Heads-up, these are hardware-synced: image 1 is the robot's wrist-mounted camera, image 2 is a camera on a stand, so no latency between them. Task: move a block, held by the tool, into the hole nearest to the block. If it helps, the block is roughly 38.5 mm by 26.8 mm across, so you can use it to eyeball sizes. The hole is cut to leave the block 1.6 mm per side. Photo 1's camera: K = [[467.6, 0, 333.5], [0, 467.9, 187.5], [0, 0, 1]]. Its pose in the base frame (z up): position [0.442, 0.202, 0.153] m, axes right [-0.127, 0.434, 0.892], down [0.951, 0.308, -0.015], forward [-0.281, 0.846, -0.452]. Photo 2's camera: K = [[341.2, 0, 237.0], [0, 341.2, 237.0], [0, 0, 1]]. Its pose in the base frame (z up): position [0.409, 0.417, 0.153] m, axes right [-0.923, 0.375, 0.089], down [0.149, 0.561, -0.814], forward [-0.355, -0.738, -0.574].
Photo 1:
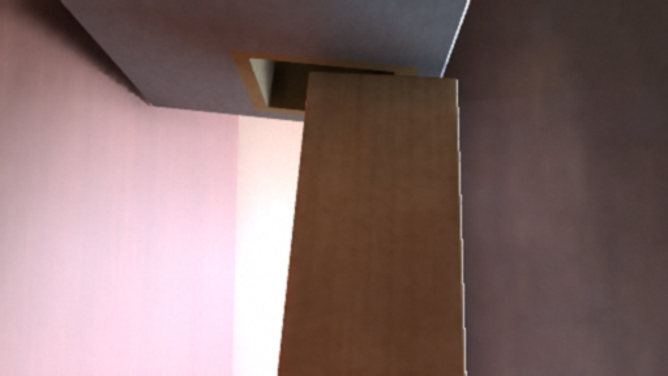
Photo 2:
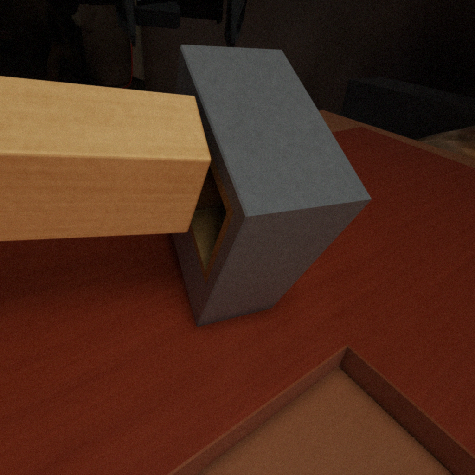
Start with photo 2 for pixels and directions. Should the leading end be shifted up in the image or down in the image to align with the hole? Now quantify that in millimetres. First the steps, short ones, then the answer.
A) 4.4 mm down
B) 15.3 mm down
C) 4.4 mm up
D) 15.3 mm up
Leading end at (191, 169), hole at (203, 212)
Gap along the axis ≈ 5.0 mm
Pushed straight in, it lands at (205, 168)
Its miss has a component of 43.1 px up in the image
Scale that way ≈ 2.82 px/mm
Offset = 43.1 / 2.82 = 15.3 mm
So: B

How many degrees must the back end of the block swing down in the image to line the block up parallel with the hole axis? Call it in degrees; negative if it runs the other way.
6

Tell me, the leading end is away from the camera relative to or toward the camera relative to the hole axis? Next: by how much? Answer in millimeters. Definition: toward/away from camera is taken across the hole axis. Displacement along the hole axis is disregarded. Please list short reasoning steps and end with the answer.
Photo 2: leading end at (191, 169), hole at (203, 212)
Photo 1: leading end at (379, 101), hole at (326, 91)
Let g be the gap along the axis, d the offset away from photo 2's camera, and s the offset downward in photo 2
s ≈ -15.3 mm
In photo 2 it looks 2.1 mm out along the axis: 0.96 g + 0.27 d + 0.02 s = 2.1
In photo 1 it looks 15.4 mm across the axis (right is positive): -0.87 d - 0.5 s = 15.4
Solving: g = 5.0 mm, d = -8.9 mm
So: 8.9 mm toward
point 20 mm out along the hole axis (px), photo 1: (317, 152)
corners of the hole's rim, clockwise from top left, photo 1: (248, 58), (399, 72), (390, 119), (267, 107)
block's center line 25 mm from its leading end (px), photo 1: (375, 182)
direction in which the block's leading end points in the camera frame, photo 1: [0.07, -0.93, 0.36]
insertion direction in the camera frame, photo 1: [0.13, -0.95, 0.28]
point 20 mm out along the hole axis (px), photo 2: (149, 219)
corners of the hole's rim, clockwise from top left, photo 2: (201, 141), (226, 212), (205, 271), (187, 211)
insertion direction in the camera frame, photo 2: [0.92, -0.15, 0.36]
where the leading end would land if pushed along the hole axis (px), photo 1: (380, 85)
